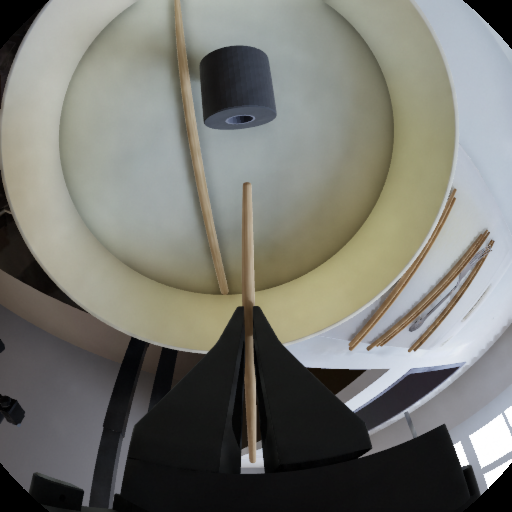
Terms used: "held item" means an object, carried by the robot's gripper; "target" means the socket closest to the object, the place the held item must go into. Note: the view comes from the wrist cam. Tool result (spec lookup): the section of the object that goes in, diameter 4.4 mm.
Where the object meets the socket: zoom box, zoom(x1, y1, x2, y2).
zoom(170, 80, 350, 260)
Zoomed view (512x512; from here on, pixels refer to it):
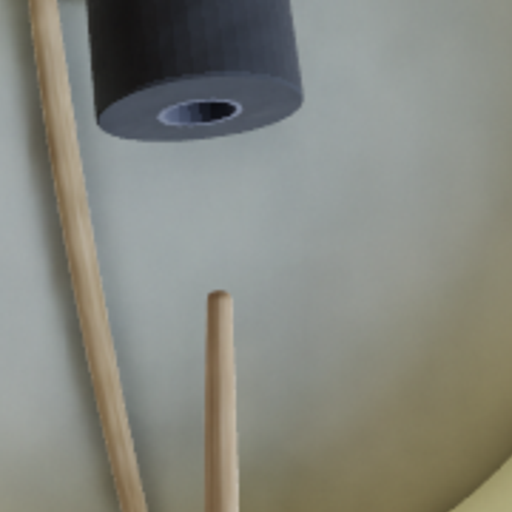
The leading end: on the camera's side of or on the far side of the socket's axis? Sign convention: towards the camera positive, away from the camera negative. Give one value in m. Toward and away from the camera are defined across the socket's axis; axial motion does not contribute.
-0.002
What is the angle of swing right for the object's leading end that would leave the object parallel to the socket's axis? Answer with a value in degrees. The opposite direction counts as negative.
-6
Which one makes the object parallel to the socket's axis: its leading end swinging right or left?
left
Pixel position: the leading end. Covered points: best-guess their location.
(219, 290)
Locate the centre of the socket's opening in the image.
(200, 113)
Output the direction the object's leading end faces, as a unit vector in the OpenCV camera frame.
[0.00, -0.96, -0.28]
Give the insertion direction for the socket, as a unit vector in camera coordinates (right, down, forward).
[-0.11, -0.95, -0.28]
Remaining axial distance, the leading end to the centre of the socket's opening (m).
0.027 m
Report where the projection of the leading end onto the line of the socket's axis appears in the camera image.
(220, 289)
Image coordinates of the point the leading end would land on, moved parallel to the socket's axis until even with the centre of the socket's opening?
(199, 117)
